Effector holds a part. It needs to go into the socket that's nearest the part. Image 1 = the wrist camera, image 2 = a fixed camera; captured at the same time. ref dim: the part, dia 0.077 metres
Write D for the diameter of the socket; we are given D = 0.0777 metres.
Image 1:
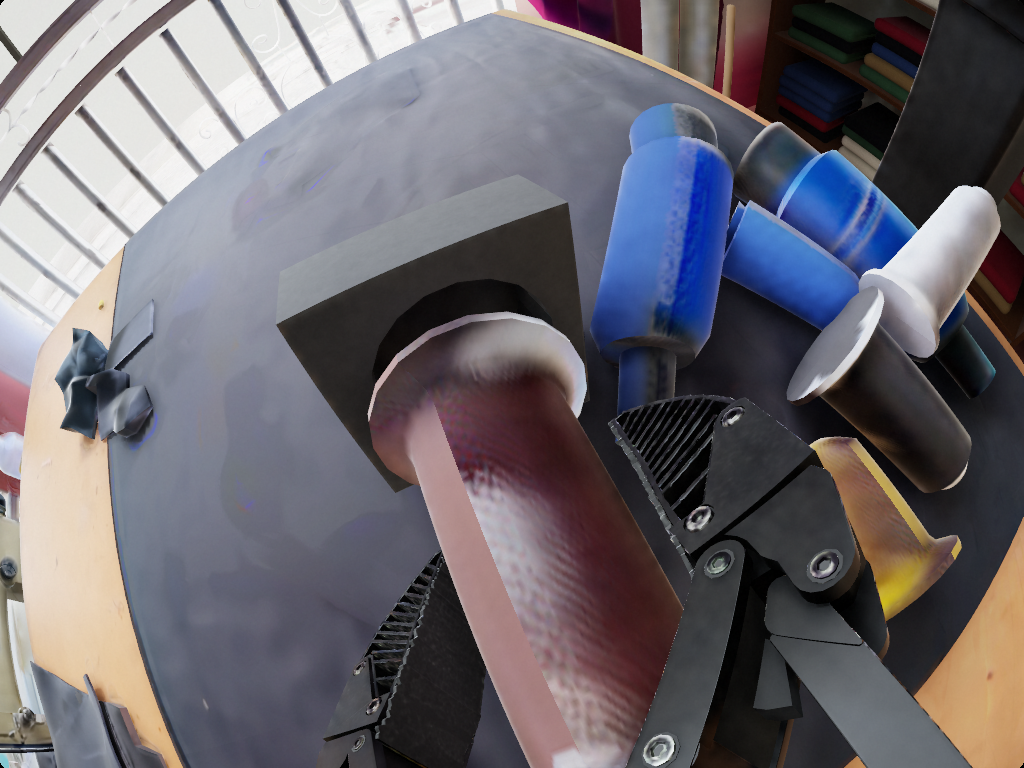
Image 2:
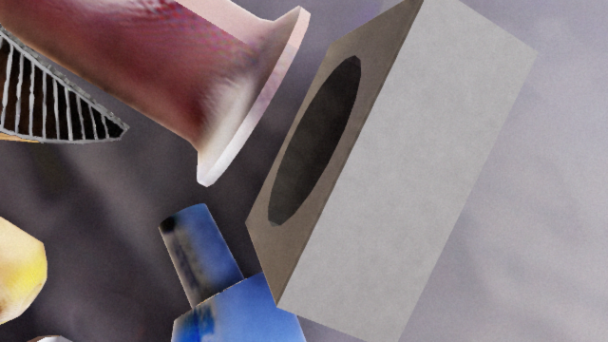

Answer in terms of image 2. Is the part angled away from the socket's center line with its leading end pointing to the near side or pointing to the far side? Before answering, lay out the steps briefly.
If it were straight, the part would be seen about 85° from end-on
It's seen about 84° from end-on
Its tail end leans 85 - 84 = 1° to the near side, so its leading end points to the far side
Final answer: far side

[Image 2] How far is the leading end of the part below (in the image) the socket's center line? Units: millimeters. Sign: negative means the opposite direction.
-4.9

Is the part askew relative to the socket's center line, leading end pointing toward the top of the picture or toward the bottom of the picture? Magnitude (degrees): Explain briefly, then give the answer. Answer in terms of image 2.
Leading end at (255, 99)
50 mm back along its center line: (135, 27)
If it were straight, that would be at (131, 37)
The difference has a component of 10.6 px toward the top of the picture
At about 2.77 px/mm, that's 10.6 / 2.77 = 3.8 mm
Its tail end leans asin(3.8 / 50) = 4° that way, so its leading end points toward the bottom of the picture
Final answer: 4 deg down

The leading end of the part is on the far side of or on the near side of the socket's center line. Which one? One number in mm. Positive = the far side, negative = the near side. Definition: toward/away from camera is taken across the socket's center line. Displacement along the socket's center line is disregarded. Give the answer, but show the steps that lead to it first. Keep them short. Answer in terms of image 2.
Image 2: leading end at (255, 99), socket at (309, 140)
Image 1: leading end at (480, 410), socket at (468, 367)
Let g be the gap along the axis, d the offset away from image 2's camera, and s the offset downward in image 2
s ≈ -4.9 mm
In image 2 it looks 26.5 mm out along the axis: 0.97 g + 0.23 d = 26.5
In image 1 it looks 14.9 mm out along the axis: 0.67 g + 0.73 d + 0.15 s = 14.9
Solving: g = 28.4 mm, d = -4.7 mm
Final answer: -4.7
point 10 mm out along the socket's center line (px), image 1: (477, 382)
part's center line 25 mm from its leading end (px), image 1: (503, 463)
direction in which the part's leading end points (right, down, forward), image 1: [-0.33, -0.61, 0.72]
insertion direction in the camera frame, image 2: [0.87, 0.42, 0.25]
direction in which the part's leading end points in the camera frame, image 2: [0.83, 0.48, 0.29]
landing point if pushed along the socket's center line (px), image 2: (317, 131)
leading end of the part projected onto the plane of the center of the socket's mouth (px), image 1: (454, 363)
